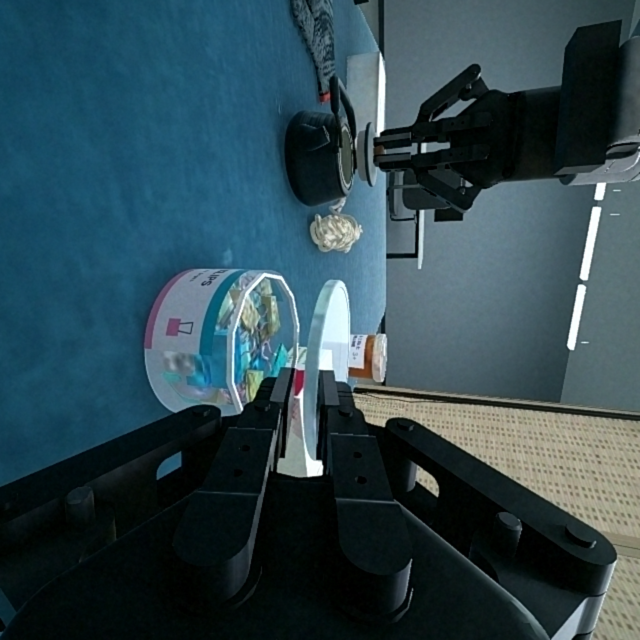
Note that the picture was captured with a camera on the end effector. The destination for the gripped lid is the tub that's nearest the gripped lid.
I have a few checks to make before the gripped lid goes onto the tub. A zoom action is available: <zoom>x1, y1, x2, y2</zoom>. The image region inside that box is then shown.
<zoom>70, 200, 460, 590</zoom>
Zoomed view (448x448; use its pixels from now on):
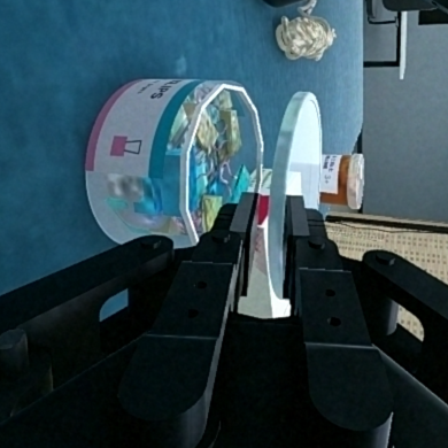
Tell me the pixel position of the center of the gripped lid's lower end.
(294, 192)
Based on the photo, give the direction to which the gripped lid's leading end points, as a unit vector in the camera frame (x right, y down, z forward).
[-0.97, -0.06, 0.22]
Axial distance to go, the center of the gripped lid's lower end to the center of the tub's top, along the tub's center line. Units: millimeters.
38.6 mm
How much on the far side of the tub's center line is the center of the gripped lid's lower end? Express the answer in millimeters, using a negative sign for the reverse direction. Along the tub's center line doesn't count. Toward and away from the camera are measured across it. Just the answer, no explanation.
-5.2
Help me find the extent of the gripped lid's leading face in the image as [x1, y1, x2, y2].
[267, 91, 312, 299]
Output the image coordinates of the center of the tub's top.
(231, 171)
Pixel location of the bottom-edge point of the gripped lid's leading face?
(285, 296)
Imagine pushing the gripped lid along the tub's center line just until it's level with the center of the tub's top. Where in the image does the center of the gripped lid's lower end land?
(226, 186)
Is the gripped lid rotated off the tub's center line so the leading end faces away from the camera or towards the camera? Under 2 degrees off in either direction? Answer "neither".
Towards
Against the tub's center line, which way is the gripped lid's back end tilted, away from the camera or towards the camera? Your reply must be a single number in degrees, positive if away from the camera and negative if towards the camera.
5
